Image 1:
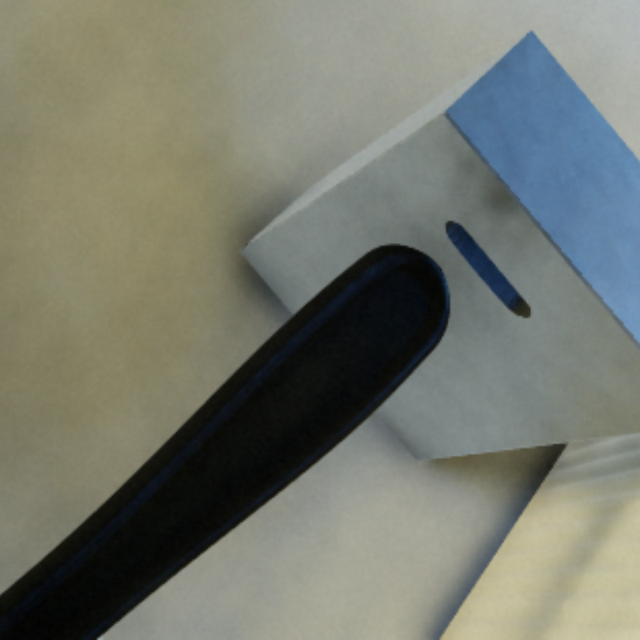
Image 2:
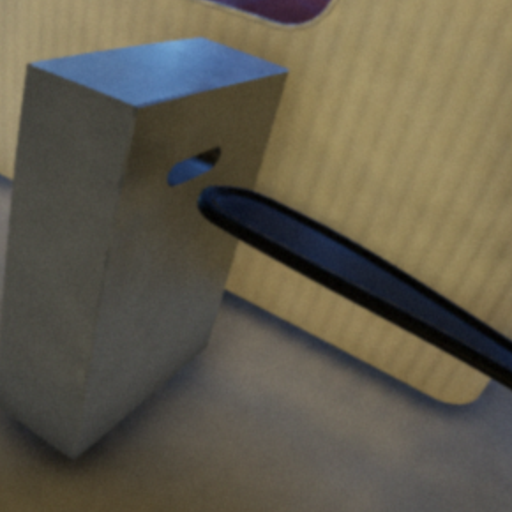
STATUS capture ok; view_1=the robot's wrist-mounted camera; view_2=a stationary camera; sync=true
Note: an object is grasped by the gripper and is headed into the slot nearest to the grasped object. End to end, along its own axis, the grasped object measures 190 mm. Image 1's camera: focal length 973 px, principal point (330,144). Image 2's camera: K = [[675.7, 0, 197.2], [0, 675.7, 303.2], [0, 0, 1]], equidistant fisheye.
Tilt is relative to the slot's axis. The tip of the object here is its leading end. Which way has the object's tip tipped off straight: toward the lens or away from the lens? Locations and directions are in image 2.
Away from the lens, by 2°.

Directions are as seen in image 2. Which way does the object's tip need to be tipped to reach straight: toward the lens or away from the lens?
Toward the lens, by 2°.

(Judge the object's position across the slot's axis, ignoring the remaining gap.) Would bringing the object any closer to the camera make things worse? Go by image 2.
Yes

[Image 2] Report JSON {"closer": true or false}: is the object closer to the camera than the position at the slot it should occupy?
{"closer": true}

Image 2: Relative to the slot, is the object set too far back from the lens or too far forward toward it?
Too far forward toward the lens, 5.7 mm.

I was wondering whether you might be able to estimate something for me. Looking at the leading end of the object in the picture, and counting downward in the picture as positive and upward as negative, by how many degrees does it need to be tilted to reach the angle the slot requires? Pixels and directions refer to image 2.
+3°

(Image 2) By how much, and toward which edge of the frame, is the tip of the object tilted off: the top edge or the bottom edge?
3° toward the top edge

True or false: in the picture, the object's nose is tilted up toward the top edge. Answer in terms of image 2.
True

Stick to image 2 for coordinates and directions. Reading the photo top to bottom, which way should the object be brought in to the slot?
Toward the top

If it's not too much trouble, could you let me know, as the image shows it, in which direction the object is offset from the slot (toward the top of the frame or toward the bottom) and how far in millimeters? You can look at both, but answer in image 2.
Toward the bottom of the frame, 3.8 mm

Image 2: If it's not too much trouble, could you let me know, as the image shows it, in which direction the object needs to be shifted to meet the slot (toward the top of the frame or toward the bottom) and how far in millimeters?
Toward the top of the frame, 3.8 mm
